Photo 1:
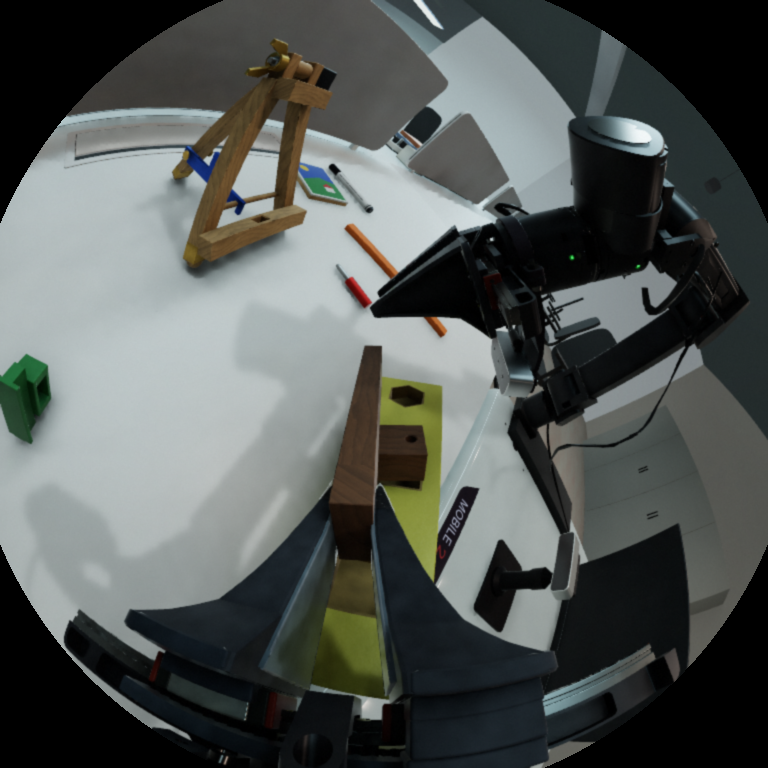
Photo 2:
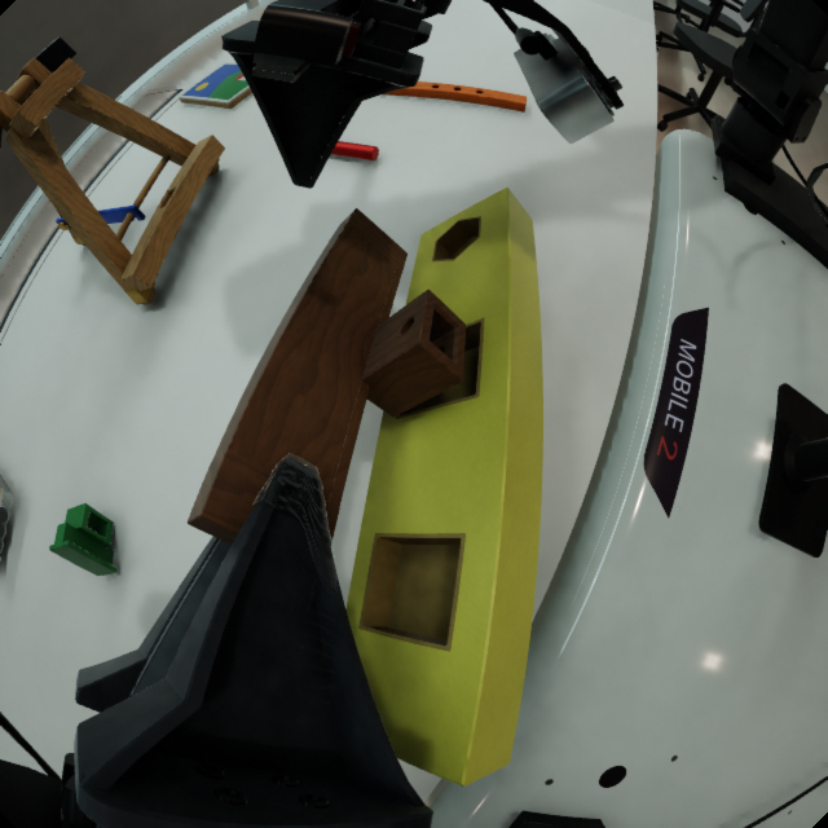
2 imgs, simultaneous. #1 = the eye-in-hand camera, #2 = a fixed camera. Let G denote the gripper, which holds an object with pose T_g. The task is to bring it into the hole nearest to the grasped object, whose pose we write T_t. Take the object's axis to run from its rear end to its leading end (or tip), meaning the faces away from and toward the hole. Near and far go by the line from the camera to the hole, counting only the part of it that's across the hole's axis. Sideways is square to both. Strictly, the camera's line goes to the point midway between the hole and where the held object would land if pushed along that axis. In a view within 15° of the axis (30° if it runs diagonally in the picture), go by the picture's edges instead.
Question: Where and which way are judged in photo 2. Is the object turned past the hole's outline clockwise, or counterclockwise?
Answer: counterclockwise
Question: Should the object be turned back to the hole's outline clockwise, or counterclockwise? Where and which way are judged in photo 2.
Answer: clockwise
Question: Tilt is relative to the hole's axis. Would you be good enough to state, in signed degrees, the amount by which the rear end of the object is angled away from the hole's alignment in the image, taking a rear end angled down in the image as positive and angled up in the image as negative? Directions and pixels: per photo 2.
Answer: -2°
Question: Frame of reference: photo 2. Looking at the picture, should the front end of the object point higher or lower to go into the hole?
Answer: higher
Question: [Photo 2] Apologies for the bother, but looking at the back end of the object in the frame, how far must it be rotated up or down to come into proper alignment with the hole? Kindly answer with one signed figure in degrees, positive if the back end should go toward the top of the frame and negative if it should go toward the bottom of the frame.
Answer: -2°
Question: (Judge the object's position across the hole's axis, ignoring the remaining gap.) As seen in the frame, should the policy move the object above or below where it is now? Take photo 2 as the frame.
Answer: Above
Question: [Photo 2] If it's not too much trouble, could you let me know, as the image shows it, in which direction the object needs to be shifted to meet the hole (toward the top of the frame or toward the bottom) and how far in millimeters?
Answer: Toward the top of the frame, 3 mm
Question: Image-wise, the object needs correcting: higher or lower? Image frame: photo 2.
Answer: Higher
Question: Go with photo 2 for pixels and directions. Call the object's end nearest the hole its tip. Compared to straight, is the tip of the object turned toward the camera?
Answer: Yes
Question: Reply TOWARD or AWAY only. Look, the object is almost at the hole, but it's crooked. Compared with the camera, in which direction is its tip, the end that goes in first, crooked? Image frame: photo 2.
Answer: TOWARD
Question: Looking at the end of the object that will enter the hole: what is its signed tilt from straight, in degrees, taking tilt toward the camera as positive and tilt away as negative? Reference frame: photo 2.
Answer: 8°
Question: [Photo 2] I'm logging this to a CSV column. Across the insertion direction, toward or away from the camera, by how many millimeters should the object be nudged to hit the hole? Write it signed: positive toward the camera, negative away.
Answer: -4
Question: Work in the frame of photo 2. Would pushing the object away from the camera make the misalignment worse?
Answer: No
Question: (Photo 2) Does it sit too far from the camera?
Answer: No.
